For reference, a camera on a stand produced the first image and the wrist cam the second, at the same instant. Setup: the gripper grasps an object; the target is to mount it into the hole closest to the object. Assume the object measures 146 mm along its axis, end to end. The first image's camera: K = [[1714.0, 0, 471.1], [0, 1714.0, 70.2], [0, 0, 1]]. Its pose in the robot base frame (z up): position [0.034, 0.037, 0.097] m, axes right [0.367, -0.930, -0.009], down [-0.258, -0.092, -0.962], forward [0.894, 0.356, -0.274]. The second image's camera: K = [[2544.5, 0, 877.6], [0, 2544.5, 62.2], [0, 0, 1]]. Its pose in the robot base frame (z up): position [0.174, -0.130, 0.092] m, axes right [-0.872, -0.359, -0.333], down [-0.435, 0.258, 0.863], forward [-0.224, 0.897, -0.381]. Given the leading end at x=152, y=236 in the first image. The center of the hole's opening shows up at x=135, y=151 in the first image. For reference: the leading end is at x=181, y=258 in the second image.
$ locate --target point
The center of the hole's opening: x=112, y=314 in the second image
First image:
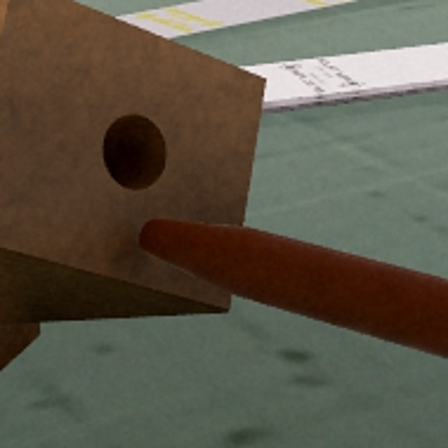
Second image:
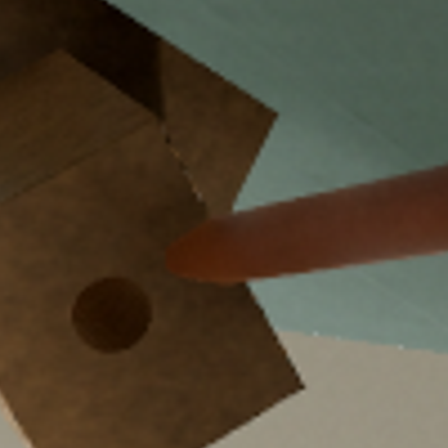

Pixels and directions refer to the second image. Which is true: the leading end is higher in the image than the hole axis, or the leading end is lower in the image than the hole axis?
higher

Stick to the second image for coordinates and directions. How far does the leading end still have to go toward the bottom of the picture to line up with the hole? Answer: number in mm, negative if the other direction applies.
5

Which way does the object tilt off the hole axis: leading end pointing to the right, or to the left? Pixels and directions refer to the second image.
left

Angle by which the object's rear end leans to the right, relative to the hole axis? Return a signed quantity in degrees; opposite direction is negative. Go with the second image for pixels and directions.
6

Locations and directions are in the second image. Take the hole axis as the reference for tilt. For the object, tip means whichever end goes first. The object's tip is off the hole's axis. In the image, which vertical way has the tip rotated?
Down
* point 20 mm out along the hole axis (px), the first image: x=267, y=131
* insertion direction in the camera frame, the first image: [-0.74, 0.13, 0.66]
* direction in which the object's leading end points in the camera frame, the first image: [-0.81, -0.14, 0.57]
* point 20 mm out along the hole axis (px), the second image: x=159, y=365
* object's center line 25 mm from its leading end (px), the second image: x=273, y=239
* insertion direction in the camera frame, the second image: [-0.48, -0.15, 0.87]
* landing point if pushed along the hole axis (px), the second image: x=176, y=253
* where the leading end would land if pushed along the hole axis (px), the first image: x=138, y=237

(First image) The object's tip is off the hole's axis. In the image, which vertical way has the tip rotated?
Up

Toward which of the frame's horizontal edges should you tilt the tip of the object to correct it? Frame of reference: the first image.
Toward the bottom edge

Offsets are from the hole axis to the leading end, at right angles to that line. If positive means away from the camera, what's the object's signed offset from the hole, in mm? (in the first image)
-1 mm
